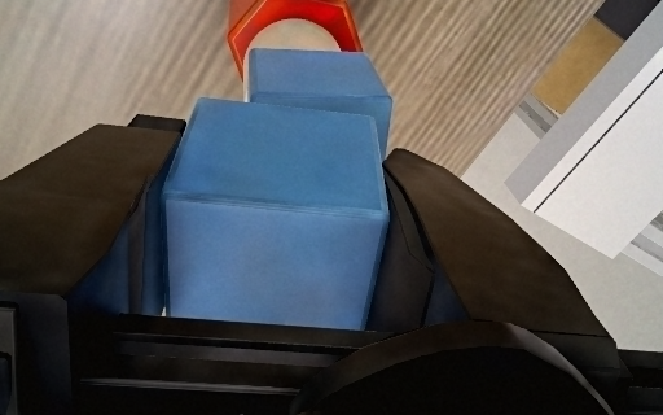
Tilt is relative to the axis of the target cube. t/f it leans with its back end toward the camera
false
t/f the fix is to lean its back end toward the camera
true
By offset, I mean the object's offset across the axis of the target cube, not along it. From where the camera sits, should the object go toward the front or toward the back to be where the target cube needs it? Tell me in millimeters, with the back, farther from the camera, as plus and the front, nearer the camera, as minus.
+5.8 mm
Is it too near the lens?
Yes
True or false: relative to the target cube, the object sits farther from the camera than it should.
False
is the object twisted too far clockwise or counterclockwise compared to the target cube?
clockwise
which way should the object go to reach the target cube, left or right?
right
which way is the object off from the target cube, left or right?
left
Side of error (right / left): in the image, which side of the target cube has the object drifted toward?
Left
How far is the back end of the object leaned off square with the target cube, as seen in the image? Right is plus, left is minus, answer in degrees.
-6.9°
